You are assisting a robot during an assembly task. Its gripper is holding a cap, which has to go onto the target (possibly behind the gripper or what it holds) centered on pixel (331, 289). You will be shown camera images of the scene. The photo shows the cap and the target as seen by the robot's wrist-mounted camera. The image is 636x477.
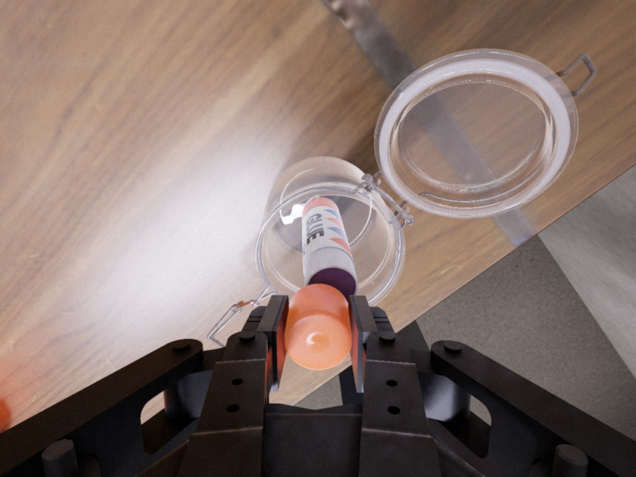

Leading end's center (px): (318, 311)
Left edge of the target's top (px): (304, 292)
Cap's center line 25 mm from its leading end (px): (317, 342)
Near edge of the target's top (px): (329, 265)
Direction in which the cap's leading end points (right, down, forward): [0.01, -0.30, 0.96]
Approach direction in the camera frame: [-0.05, -0.42, 0.91]
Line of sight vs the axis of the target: 33 degrees
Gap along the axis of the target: 7.1 mm
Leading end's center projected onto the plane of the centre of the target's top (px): (318, 302)
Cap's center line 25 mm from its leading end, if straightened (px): (322, 349)
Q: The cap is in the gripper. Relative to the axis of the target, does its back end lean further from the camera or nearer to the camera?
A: Nearer
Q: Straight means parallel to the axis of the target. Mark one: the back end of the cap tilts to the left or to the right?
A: left
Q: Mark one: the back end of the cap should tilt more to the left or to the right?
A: right
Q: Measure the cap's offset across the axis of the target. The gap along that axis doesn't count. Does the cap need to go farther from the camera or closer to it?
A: Closer to the camera, by 6.0 mm.
